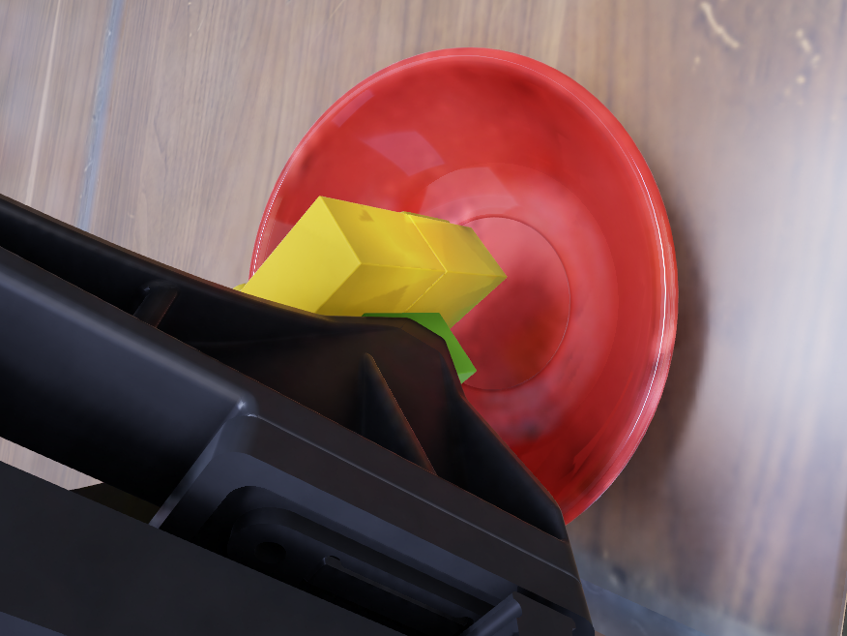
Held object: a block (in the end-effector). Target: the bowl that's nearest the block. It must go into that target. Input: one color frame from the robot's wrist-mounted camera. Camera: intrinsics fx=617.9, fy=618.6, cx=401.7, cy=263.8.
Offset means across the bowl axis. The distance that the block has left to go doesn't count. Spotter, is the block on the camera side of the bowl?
Yes
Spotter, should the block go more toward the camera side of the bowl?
No
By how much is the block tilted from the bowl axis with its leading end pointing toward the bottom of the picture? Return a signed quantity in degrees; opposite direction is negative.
-3
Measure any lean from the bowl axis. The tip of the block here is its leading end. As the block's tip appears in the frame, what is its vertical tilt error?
Tip tilted up
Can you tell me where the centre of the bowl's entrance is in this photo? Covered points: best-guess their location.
(407, 293)
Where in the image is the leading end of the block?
(418, 318)
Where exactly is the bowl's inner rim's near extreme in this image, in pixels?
(656, 311)
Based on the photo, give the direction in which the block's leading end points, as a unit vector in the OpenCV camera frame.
[0.60, 0.06, 0.80]
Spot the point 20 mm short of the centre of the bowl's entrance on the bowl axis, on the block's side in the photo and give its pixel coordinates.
(368, 288)
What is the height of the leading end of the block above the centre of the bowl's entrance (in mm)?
3.7
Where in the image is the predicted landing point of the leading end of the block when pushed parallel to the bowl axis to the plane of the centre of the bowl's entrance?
(424, 319)
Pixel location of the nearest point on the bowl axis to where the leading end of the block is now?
(401, 292)
